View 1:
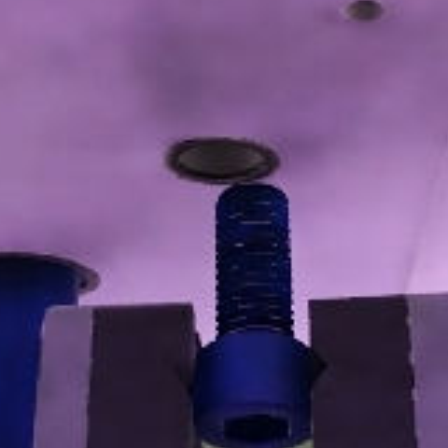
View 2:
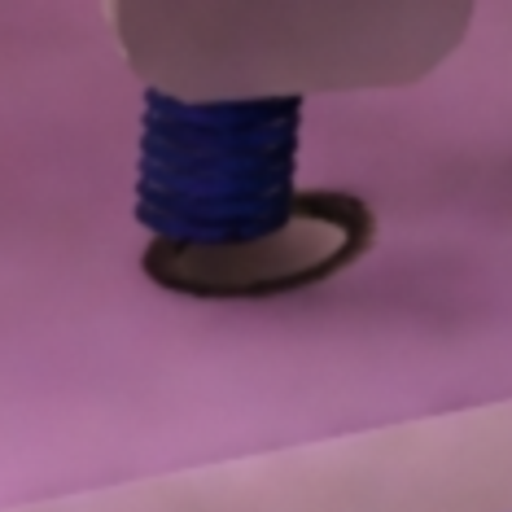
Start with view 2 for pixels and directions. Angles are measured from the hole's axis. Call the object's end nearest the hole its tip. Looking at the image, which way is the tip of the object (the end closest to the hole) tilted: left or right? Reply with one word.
left

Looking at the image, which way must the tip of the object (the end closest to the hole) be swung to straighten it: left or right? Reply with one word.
right

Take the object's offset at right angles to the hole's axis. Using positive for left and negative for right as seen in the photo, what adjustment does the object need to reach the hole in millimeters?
-2 mm

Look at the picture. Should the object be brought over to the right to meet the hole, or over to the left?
right

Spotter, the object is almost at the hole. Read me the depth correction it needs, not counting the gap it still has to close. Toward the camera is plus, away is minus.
-4 mm

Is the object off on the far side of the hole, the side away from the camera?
No

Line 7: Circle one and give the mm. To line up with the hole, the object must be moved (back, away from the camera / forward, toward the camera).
Back, away from the camera, 4 mm
